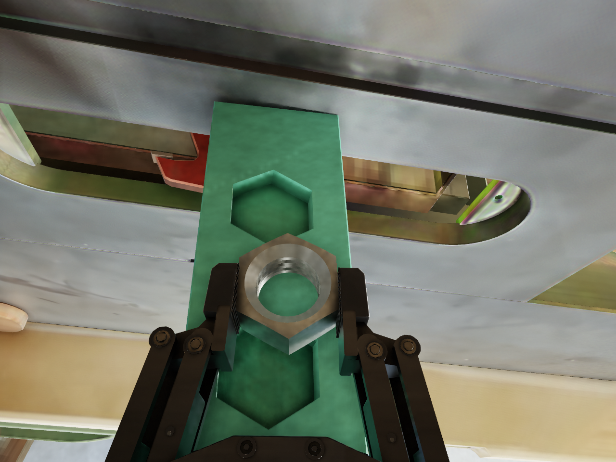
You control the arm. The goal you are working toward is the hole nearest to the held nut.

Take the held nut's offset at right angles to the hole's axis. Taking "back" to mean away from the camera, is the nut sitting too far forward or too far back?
too far back
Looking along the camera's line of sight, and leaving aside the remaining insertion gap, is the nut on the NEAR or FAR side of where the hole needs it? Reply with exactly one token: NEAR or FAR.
FAR
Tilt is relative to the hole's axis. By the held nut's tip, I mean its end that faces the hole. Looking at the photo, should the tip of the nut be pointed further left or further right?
It should be pointed further left.
